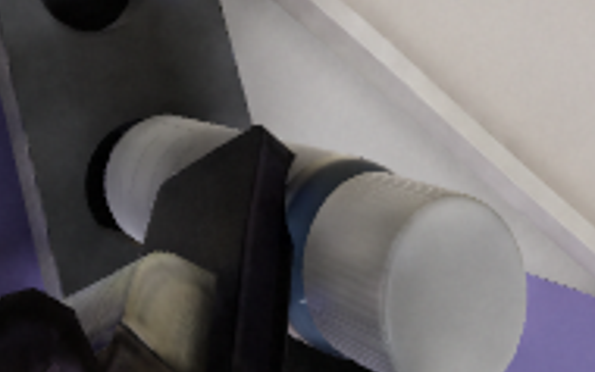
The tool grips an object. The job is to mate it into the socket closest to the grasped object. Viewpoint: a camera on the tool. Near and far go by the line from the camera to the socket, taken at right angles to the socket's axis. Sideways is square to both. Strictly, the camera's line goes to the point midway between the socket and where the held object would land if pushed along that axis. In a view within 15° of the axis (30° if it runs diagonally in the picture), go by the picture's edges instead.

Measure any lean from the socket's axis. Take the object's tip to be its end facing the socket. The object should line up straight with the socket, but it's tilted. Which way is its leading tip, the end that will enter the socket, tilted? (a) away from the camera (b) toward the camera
b
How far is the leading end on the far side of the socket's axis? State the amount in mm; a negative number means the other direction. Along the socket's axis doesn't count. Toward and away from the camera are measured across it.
-2.2
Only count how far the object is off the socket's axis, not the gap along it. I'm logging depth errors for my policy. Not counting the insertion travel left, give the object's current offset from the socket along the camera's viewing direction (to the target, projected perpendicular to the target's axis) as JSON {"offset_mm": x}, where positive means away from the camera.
{"offset_mm": -2.2}
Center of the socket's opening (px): (145,181)
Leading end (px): (158,176)
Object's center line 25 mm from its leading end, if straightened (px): (200,197)
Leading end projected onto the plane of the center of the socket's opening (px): (140,167)
